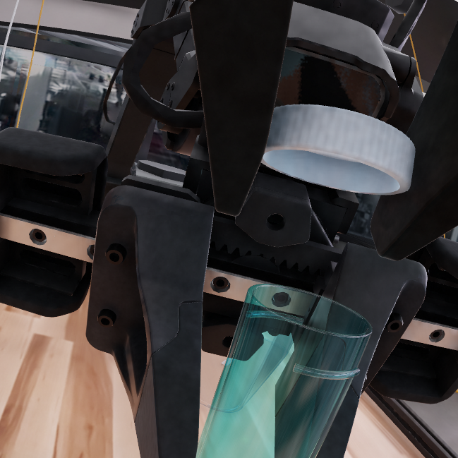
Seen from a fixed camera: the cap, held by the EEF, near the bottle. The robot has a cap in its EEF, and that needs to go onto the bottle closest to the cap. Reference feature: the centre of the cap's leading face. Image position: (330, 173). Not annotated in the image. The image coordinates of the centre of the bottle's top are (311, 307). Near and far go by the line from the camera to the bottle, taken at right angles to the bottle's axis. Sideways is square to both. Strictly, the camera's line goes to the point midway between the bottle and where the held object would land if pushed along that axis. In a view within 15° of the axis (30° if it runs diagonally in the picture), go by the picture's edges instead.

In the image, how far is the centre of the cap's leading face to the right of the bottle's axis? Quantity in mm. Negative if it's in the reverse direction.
-3.5
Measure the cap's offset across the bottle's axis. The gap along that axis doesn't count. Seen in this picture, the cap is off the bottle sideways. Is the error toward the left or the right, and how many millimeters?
Toward the left, 3.5 mm
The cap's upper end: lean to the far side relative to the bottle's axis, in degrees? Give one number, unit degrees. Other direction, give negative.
10
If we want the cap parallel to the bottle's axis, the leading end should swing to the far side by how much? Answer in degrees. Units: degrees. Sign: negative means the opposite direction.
10
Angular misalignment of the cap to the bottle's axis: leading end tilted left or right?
right
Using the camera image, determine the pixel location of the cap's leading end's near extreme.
(333, 152)
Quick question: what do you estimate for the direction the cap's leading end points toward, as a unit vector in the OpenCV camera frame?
[-0.24, 0.97, 0.01]
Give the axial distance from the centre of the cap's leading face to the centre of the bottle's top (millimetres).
22.4 mm
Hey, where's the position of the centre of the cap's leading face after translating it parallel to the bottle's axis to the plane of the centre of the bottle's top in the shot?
(291, 302)
